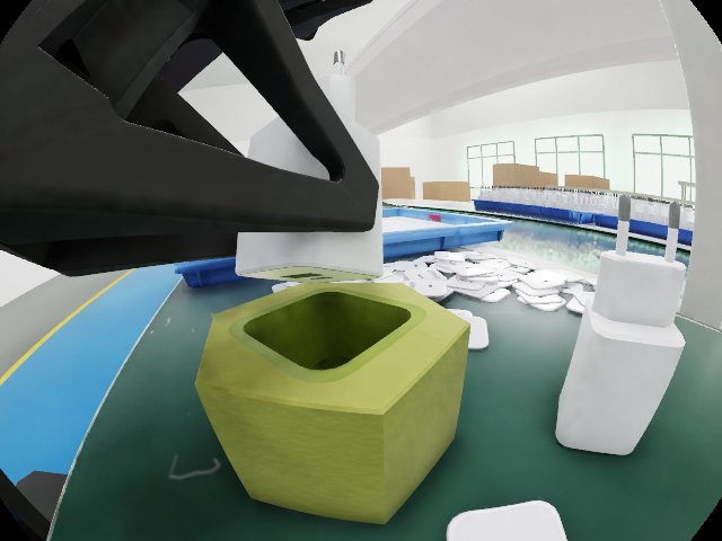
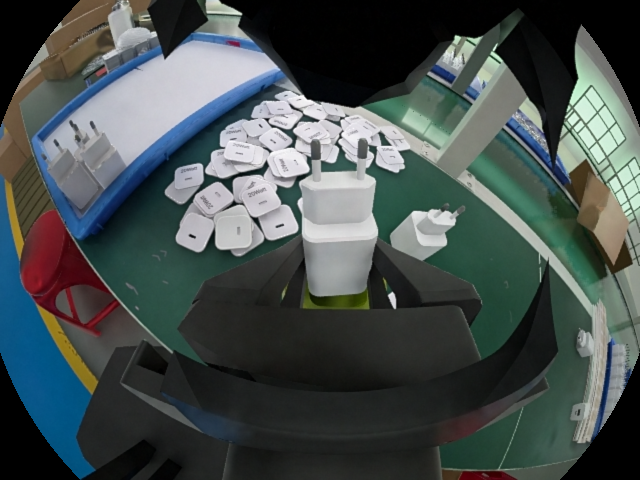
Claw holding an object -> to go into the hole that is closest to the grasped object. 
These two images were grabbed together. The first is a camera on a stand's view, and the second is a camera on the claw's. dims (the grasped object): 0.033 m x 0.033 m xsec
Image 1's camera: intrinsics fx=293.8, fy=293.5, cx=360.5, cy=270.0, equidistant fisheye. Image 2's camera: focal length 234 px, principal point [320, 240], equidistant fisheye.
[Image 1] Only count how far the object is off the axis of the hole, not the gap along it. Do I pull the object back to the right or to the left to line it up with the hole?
right
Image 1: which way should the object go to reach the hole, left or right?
right
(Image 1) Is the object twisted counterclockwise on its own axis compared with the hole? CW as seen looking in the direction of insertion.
yes
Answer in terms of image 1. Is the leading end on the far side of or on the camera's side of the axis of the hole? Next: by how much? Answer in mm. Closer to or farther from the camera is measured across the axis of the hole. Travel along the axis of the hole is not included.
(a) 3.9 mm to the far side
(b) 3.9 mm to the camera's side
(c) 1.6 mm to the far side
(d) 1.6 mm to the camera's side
a
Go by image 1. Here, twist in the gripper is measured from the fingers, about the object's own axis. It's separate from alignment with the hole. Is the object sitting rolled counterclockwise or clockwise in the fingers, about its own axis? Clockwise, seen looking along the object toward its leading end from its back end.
counterclockwise
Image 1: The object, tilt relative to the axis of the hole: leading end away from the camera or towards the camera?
towards
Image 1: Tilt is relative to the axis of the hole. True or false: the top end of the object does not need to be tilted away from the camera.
True
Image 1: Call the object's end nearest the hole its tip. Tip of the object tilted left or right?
Left
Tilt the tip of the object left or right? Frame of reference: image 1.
Right
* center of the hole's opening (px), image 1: [325, 320]
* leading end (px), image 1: [308, 277]
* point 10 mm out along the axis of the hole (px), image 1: [322, 286]
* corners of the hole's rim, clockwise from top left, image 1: [234, 326], [327, 289], [420, 311], [322, 378]
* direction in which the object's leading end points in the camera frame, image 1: [0.00, 0.99, -0.13]
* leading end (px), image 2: [335, 272]
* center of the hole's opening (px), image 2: [338, 277]
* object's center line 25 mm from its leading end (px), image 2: [337, 242]
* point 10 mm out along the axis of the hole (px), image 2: [343, 273]
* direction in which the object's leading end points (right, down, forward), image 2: [0.03, 0.71, 0.71]
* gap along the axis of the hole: 11.9 mm
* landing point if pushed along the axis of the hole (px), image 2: [331, 277]
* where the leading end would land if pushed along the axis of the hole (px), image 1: [313, 316]
